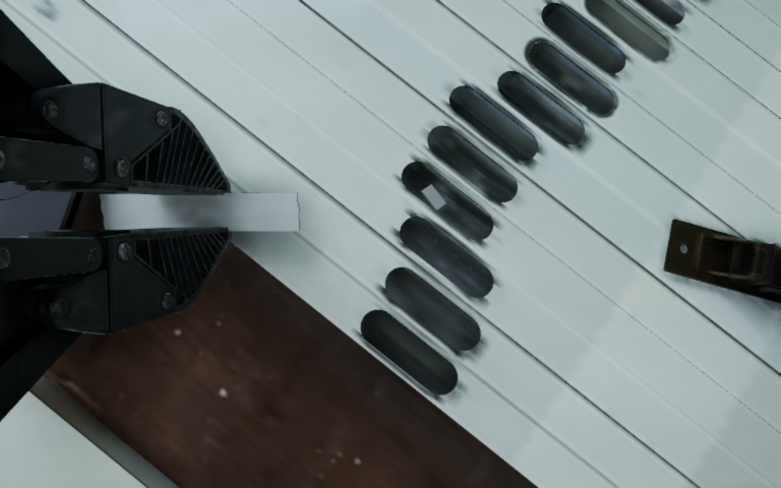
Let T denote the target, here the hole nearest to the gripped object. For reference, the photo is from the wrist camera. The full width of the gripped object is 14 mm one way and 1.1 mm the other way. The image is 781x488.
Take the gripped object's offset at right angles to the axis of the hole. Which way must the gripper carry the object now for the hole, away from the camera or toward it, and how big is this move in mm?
Toward the camera, 9.2 mm.
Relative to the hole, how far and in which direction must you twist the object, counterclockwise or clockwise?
Twist it 25° clockwise.
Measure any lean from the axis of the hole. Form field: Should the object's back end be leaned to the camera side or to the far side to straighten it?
The back end should be leaned 10° to the far side.
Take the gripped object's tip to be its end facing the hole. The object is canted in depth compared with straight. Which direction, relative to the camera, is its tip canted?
Away from the camera
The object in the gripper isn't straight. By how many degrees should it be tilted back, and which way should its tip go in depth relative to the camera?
10°, tip toward the camera
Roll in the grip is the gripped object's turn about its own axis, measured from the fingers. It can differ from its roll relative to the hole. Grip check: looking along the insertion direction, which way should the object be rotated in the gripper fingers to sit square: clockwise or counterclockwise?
Clockwise
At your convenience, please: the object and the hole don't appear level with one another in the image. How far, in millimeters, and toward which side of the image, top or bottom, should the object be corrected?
Toward the bottom, 1.2 mm
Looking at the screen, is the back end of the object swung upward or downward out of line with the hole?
upward
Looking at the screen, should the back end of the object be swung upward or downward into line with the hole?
downward
